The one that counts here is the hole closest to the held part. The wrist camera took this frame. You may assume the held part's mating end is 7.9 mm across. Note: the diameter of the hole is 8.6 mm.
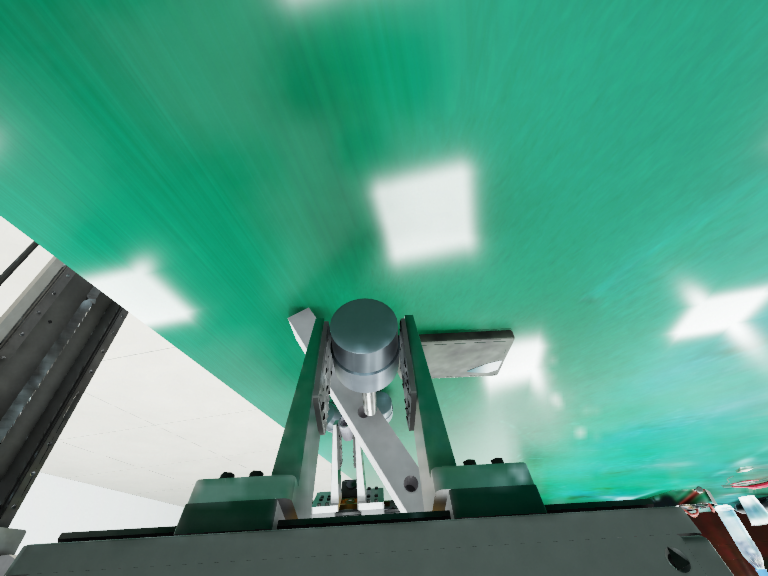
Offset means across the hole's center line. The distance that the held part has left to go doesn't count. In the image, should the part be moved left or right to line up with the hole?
Left

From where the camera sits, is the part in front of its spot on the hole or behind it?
in front
